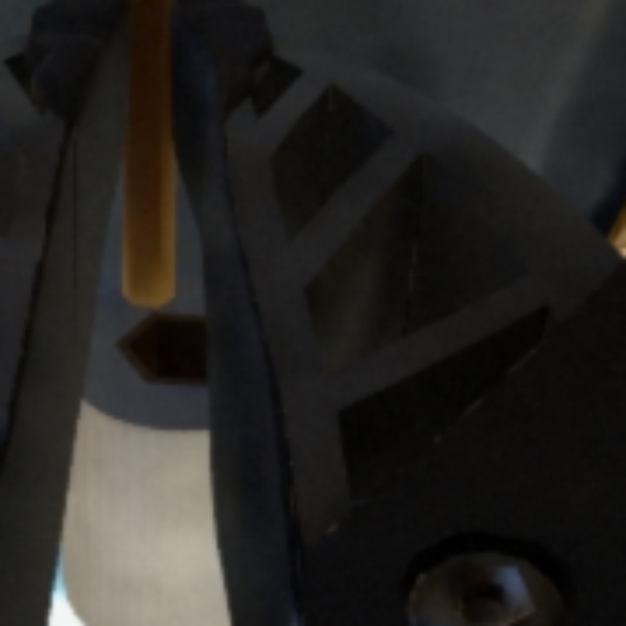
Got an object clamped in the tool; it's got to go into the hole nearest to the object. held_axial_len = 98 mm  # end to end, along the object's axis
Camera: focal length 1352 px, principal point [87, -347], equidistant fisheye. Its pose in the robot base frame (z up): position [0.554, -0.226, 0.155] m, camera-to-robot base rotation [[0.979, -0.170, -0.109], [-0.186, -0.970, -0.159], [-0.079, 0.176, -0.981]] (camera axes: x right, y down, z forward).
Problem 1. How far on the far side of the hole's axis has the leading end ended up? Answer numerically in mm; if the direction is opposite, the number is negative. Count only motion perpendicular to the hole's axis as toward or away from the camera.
-1.7
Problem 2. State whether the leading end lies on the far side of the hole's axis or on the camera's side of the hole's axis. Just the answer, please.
Camera's side
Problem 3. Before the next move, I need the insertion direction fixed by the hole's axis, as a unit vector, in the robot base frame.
[-0.17, -0.98, 0.00]
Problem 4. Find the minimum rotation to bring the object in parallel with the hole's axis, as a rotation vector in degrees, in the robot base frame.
[7, -1, 0]
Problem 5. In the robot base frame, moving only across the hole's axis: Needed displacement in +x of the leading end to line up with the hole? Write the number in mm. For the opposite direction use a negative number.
3.3
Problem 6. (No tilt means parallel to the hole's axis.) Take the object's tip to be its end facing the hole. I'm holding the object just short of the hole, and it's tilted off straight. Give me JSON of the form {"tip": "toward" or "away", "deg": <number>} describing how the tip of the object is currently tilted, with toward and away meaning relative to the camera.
{"tip": "toward", "deg": 7.5}
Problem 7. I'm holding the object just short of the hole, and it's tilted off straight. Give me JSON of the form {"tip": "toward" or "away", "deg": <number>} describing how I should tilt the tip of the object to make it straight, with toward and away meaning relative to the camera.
{"tip": "away", "deg": 7.5}
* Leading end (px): [148, 295]
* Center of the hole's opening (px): [183, 348]
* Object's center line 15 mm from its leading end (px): [149, 152]
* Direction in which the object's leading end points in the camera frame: [0.01, 1.00, 0.05]
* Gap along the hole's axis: 8.1 mm
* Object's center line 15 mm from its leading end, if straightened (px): [149, 162]
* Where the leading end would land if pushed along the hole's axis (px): [147, 359]
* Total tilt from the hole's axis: 7.5 degrees
